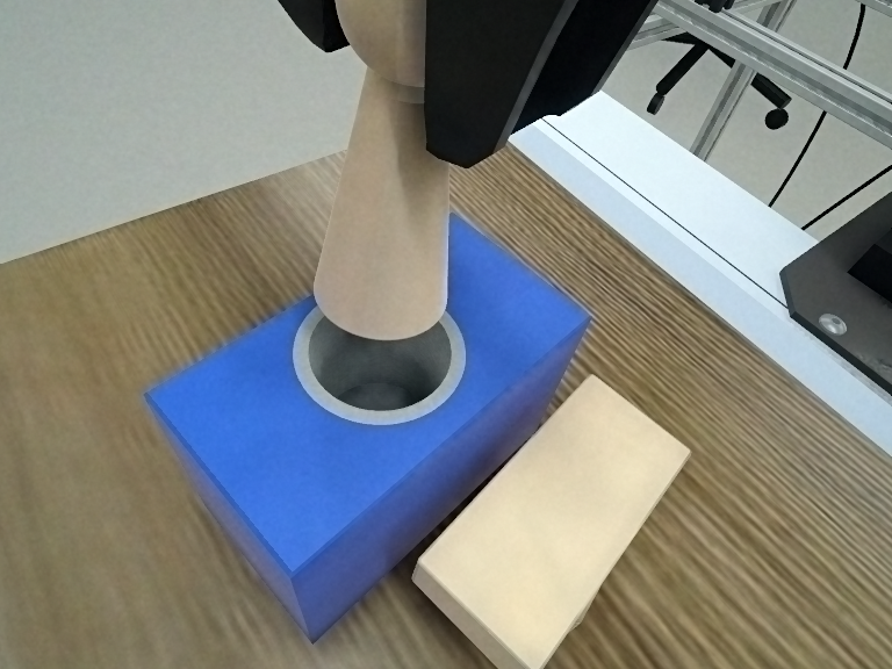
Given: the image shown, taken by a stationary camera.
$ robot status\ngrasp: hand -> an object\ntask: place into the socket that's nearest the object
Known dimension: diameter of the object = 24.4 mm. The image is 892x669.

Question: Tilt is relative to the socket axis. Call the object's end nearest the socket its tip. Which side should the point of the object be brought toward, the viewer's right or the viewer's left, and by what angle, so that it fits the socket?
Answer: The viewer's right, 4°
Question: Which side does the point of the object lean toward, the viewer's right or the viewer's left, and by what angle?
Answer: The viewer's left, 4°
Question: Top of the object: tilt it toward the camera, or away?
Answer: Toward
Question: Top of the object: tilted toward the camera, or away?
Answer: Away
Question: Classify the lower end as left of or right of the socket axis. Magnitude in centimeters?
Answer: 0.04 cm left
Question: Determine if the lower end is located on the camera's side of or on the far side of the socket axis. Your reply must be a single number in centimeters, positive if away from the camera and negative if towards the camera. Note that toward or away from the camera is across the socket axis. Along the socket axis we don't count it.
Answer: +0.02
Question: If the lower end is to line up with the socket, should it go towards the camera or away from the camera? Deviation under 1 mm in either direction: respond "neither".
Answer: neither
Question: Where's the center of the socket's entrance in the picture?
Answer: (381, 348)
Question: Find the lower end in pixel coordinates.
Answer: (381, 292)
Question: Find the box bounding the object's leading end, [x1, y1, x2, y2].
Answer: [313, 249, 446, 342]
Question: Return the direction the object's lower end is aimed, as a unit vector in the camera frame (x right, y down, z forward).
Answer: [-0.17, 0.67, 0.72]
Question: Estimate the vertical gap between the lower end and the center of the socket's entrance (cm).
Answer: 1.74
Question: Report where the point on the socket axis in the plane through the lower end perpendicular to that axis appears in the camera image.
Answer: (383, 293)
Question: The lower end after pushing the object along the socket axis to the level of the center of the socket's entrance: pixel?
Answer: (379, 347)
